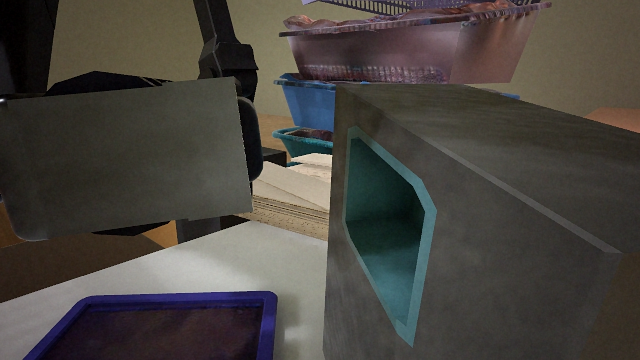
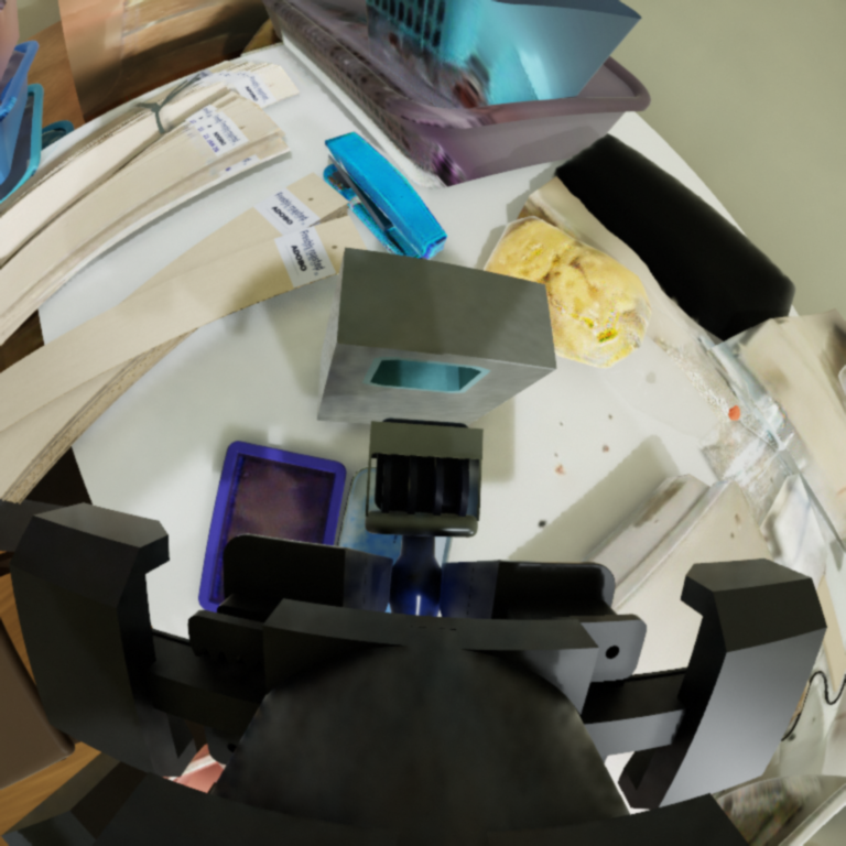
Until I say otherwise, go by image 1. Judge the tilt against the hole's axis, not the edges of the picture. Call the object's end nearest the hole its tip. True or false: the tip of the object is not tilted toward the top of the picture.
False
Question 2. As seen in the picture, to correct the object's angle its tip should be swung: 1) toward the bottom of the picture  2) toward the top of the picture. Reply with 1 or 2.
1
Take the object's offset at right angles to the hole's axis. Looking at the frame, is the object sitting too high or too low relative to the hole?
Too high
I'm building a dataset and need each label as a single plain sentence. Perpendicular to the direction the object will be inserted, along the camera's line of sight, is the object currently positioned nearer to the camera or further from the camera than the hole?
It is positioned nearer to the camera.
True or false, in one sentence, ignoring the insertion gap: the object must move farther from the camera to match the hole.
True, it must move farther from the camera.
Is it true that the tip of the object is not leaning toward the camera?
No
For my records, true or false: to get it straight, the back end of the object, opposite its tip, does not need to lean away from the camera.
True
